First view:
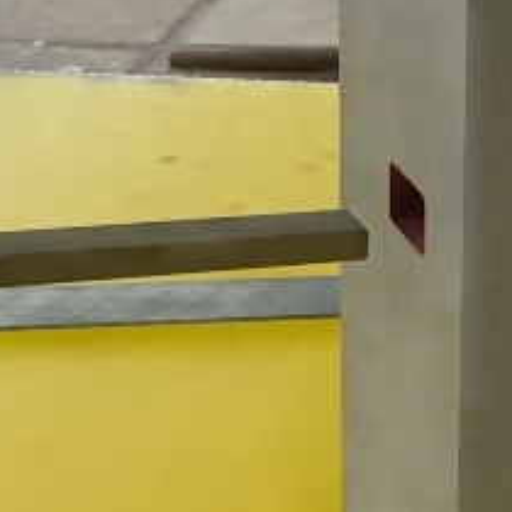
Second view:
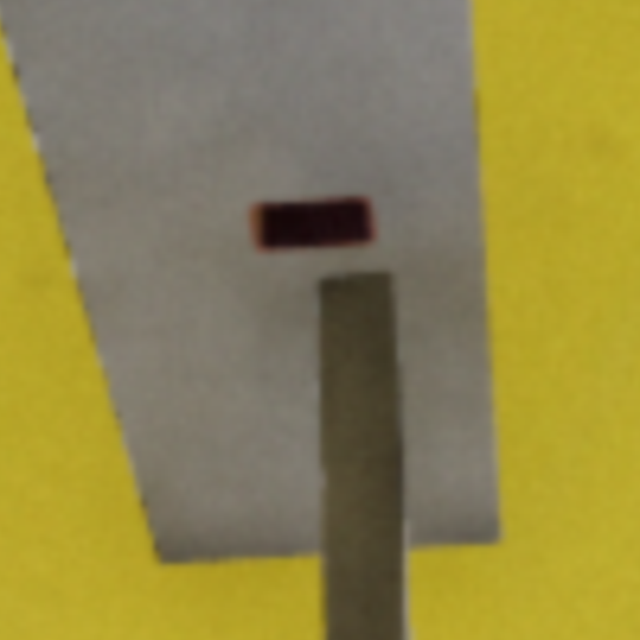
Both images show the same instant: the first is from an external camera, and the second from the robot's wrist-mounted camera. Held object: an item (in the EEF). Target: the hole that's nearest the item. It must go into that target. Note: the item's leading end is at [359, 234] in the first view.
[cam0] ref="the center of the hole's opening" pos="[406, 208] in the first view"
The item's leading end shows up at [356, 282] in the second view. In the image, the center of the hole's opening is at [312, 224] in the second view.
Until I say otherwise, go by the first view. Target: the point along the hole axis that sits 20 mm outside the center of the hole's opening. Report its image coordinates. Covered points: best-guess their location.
[201, 238]
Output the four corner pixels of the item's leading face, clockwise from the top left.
[349, 207], [371, 230], [369, 261], [347, 237]
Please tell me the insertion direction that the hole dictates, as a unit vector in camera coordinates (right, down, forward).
[0.94, -0.10, 0.32]
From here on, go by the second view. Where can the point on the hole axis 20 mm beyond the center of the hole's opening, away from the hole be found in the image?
[318, 430]
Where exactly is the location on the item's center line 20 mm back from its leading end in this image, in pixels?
[362, 482]
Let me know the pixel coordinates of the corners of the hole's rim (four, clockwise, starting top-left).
[251, 205], [366, 197], [372, 242], [259, 250]
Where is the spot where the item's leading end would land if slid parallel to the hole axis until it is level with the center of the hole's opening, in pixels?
[354, 223]
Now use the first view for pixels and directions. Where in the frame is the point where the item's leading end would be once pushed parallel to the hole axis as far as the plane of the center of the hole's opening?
[419, 224]
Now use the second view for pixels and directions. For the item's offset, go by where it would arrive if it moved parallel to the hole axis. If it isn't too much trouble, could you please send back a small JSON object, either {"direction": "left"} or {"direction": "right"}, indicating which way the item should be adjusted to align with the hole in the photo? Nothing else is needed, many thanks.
{"direction": "left"}
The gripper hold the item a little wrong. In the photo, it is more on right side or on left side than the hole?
Right side
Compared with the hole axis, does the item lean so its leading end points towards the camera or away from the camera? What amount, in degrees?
Away, 4.7°
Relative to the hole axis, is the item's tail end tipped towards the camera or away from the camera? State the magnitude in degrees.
Towards, 4.7°
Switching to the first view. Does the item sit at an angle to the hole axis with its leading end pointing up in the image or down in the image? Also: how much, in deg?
Down, 4.3°
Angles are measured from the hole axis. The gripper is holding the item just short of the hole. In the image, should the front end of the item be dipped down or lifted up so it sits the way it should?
up
